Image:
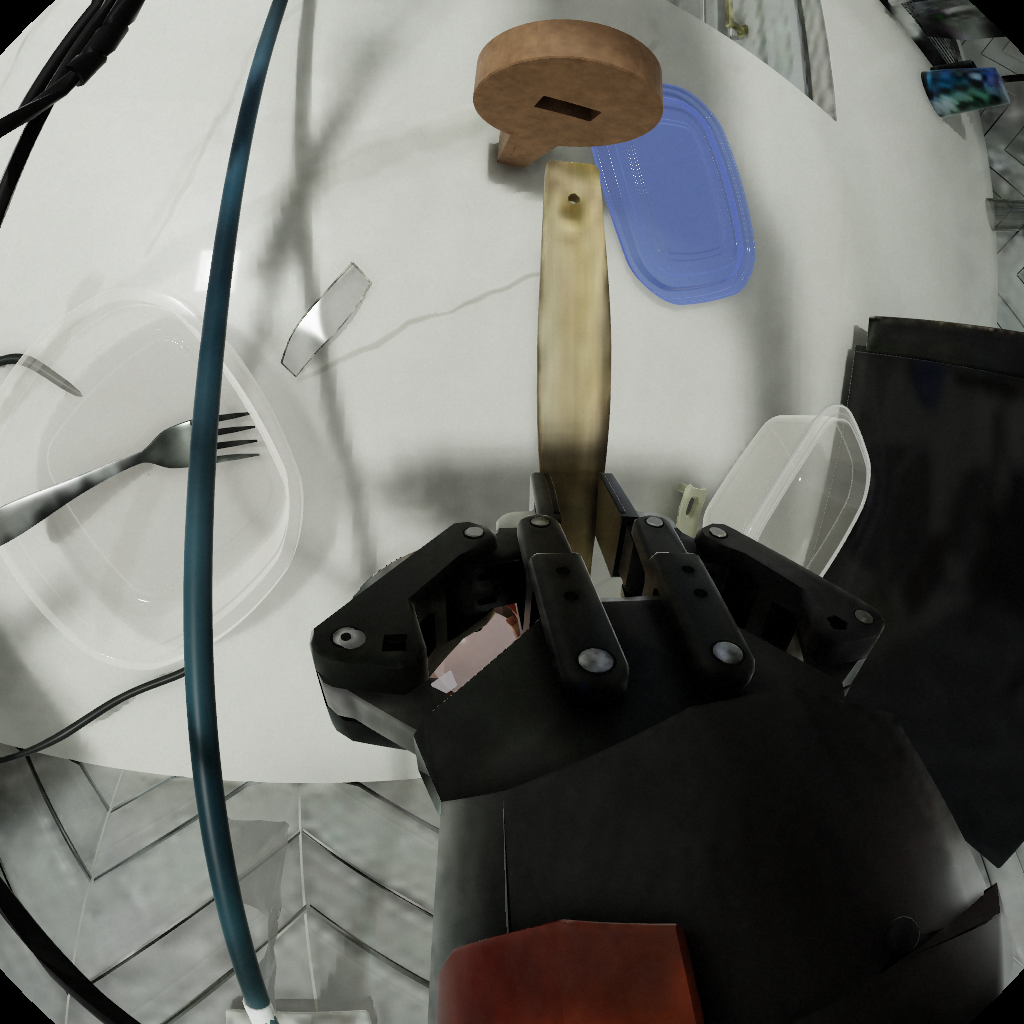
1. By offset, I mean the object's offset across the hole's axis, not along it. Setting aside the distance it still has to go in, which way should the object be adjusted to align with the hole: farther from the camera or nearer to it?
Farther
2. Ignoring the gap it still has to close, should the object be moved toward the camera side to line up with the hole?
No
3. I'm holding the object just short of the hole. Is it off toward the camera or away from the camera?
It's off toward the camera.
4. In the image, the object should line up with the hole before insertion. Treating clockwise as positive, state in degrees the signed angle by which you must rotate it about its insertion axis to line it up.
+17°
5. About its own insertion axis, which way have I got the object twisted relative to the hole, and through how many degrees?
Counterclockwise, through 17 degrees.
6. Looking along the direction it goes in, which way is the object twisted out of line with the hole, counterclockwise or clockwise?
It's twisted 17° counterclockwise out of line.
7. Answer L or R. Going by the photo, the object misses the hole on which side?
R
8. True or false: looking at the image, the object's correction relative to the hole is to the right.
False
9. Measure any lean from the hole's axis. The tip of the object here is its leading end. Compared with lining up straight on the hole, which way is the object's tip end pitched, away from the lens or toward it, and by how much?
Away from the lens, 11°
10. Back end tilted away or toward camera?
toward
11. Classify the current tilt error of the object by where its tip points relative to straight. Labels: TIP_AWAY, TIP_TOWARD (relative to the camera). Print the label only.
TIP_AWAY
